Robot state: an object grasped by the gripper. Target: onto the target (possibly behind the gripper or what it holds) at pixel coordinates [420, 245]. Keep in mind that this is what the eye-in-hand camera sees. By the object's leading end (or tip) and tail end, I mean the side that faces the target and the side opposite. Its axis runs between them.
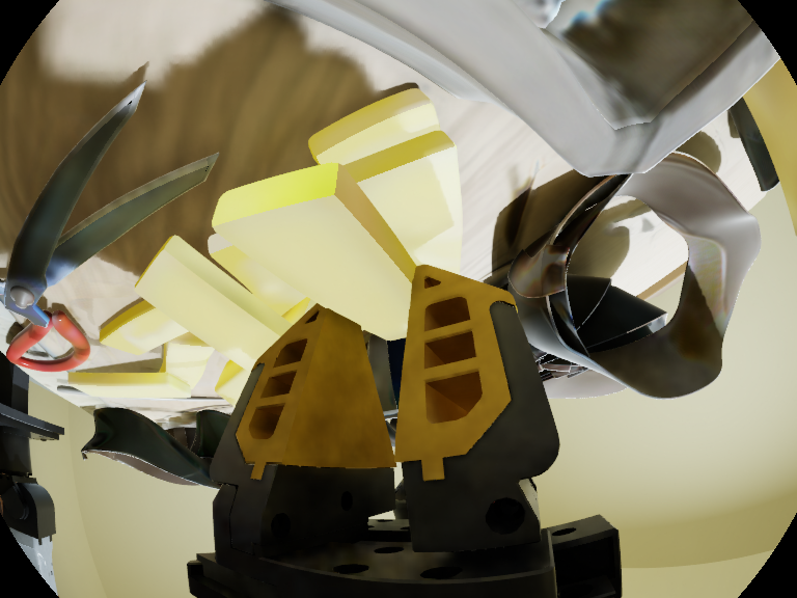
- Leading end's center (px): (367, 268)
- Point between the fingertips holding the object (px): (384, 289)
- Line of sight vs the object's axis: 60.4°
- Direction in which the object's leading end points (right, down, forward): [-0.13, -0.91, 0.40]
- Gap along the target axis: 7.3 mm
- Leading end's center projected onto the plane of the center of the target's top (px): (361, 249)
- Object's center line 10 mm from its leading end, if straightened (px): (375, 296)
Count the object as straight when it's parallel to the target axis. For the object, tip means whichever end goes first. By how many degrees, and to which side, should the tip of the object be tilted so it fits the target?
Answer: 9.9° to the left
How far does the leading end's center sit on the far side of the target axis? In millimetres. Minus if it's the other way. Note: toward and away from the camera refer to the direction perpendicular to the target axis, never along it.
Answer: -10.0
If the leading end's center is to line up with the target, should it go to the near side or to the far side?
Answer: Far side
